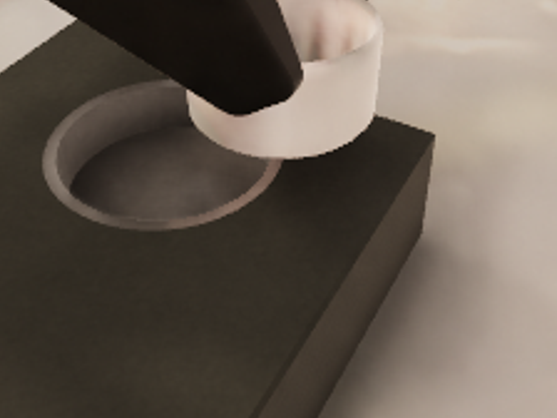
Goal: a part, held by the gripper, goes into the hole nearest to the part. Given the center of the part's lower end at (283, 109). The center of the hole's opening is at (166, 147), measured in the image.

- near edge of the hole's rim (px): (166, 220)

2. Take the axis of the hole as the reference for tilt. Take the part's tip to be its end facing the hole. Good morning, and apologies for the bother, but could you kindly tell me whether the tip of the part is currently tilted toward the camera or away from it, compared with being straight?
Toward

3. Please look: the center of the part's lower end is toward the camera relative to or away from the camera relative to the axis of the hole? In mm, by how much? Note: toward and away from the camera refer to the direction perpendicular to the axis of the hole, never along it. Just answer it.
toward, 5.0 mm

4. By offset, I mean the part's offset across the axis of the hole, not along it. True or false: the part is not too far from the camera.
True
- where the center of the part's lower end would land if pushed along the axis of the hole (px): (284, 160)
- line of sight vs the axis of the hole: 51°
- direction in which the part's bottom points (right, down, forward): [-0.06, 0.80, 0.60]
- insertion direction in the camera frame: [-0.08, 0.74, 0.67]

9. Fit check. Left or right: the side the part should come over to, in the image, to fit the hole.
Left

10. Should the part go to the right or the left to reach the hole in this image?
The left
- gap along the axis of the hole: 10.0 mm
